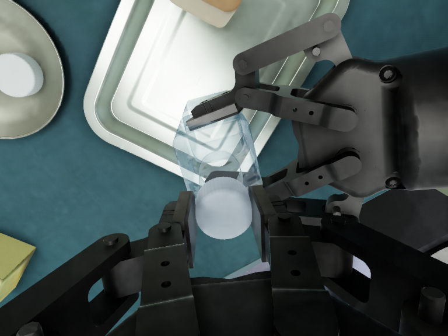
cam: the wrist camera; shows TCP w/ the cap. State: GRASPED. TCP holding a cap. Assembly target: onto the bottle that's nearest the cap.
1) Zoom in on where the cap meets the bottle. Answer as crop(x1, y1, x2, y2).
crop(160, 120, 290, 250)
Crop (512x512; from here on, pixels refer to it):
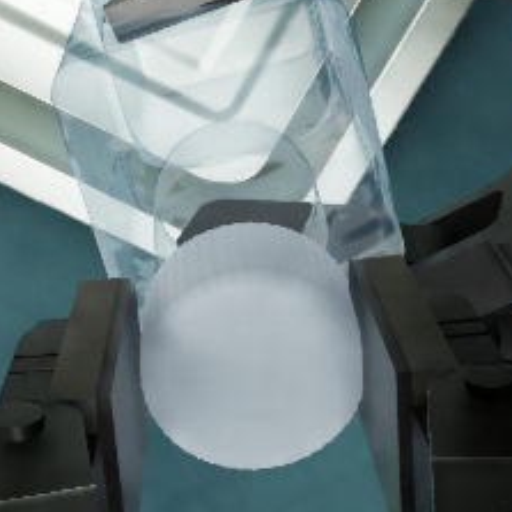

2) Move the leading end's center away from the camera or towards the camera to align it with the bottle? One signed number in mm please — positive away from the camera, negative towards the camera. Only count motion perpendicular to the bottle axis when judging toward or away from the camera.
-11
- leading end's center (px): [248, 319]
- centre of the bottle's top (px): [234, 190]
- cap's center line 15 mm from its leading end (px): [254, 375]
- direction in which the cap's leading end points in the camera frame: [-0.05, -0.37, 0.93]
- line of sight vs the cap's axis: 28°
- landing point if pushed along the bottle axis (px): [241, 258]
